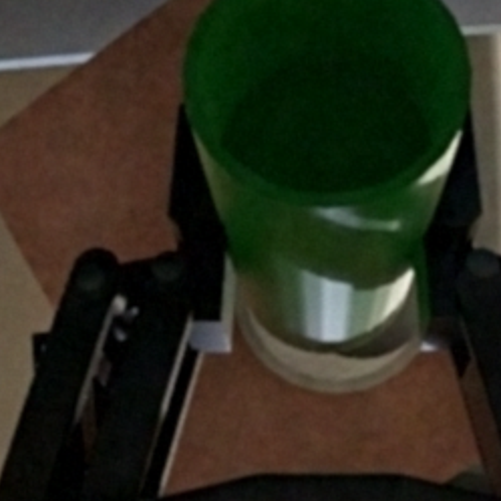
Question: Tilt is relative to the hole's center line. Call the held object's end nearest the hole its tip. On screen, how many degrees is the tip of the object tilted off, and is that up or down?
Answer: 16.2°, down
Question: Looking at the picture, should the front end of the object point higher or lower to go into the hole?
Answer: higher
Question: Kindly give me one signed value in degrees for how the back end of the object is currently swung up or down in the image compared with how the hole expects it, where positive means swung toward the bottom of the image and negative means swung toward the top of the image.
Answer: -16.2°
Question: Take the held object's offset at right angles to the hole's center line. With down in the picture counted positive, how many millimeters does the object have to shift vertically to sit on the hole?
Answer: 3.5 mm
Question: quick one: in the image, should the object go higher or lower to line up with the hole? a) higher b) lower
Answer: b
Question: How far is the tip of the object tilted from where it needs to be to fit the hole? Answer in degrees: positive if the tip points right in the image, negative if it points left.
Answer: -9.8°
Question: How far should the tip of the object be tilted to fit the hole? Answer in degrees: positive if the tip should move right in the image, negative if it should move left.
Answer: +9.8°
